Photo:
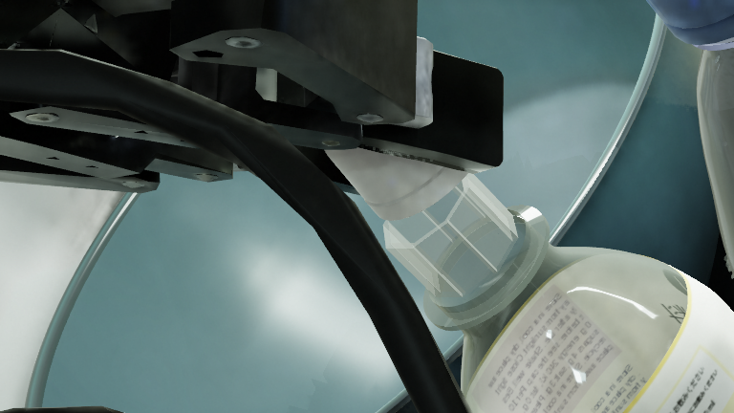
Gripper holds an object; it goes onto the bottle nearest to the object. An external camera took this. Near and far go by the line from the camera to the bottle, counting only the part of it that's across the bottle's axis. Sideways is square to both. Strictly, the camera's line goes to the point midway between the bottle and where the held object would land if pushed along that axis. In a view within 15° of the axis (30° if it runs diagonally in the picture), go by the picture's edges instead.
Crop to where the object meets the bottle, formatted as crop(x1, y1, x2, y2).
crop(350, 60, 600, 310)
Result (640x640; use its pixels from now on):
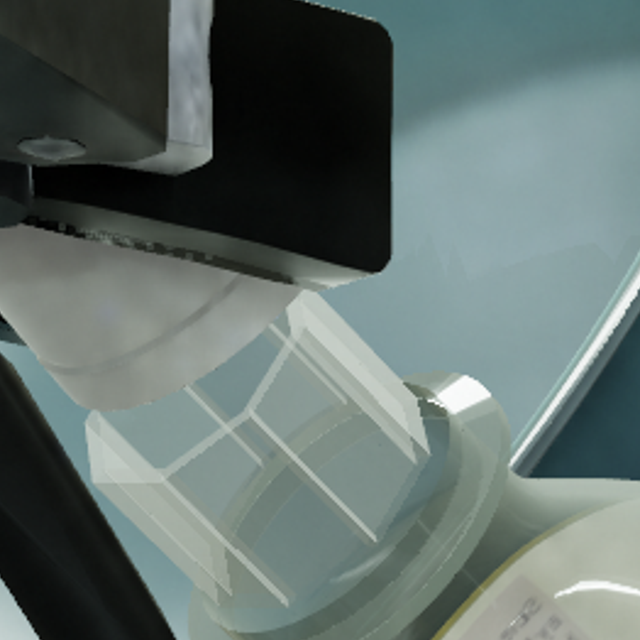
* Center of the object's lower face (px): [206, 285]
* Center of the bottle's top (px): [192, 375]
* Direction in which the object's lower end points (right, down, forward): [0.61, 0.69, 0.39]
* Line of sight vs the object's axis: 66°
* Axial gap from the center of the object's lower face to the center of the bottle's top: 2 mm
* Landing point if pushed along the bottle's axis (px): [220, 299]
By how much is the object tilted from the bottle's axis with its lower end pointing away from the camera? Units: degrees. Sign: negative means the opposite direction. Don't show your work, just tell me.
-3
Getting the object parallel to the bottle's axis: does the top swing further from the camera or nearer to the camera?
Nearer
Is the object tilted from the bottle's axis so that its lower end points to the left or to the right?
Left
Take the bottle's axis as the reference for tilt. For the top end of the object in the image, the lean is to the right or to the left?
right
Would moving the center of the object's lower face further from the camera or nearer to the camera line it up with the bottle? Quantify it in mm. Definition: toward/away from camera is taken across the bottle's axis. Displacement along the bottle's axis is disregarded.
6 mm nearer
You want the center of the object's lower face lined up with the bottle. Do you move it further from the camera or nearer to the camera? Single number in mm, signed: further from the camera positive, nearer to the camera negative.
-6
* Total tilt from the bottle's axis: 4°
